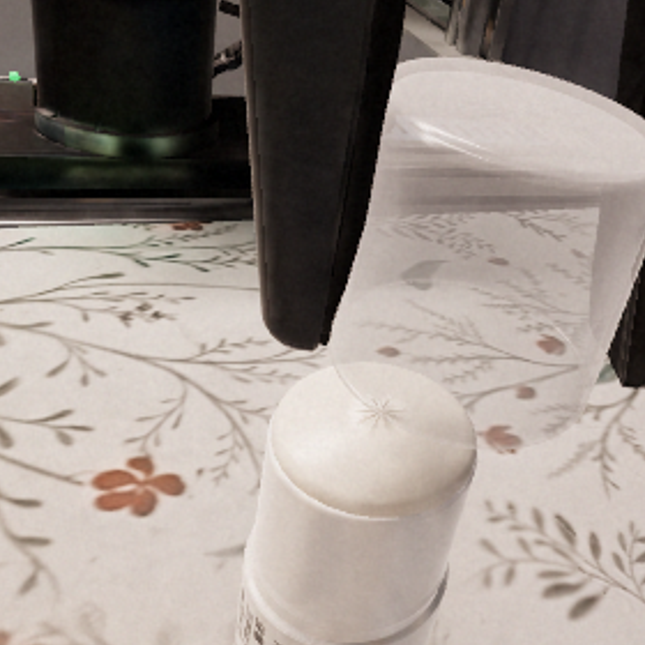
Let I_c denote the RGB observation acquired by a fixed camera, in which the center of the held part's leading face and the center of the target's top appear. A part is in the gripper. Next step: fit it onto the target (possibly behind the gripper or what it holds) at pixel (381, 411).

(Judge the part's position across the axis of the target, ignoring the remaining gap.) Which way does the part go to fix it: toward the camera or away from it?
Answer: Away from the camera, 3 mm.
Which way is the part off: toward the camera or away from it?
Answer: Toward the camera, 3 mm.
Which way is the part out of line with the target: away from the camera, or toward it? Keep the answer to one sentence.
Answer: It is out of line toward the camera.
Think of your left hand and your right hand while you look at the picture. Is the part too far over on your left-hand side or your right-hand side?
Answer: It's too far over on the right-hand side.
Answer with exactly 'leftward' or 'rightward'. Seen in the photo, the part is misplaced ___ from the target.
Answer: rightward
